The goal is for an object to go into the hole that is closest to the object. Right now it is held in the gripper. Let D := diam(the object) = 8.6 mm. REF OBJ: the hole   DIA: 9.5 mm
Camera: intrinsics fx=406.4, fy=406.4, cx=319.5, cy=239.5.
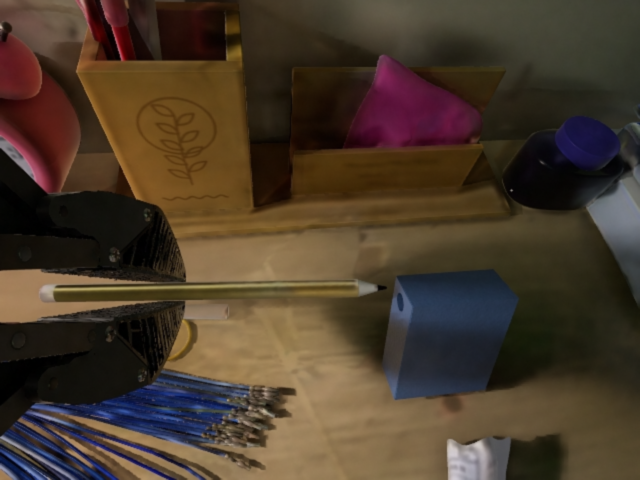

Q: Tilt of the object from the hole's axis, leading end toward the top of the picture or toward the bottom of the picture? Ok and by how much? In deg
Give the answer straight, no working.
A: Down, 3°

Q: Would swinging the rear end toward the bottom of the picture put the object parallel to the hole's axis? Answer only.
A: Yes

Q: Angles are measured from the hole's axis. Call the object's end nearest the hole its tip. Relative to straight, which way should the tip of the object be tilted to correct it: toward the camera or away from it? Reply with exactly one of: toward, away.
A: away

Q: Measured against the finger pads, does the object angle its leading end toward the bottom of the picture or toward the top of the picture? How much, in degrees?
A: 0°

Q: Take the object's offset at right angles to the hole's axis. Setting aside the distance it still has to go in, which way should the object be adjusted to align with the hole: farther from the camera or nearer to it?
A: Farther

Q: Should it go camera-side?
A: No.

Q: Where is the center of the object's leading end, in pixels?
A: (387, 287)

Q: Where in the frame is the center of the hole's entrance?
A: (400, 302)

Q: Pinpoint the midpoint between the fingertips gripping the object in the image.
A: (176, 291)

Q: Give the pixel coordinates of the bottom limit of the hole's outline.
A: (401, 311)

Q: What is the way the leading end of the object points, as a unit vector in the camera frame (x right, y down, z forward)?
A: [1.00, -0.01, 0.03]

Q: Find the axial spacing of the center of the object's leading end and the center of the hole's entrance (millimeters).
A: 7 mm

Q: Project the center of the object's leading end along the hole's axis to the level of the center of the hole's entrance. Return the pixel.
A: (400, 286)

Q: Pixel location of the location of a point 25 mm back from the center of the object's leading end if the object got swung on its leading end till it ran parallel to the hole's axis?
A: (336, 291)
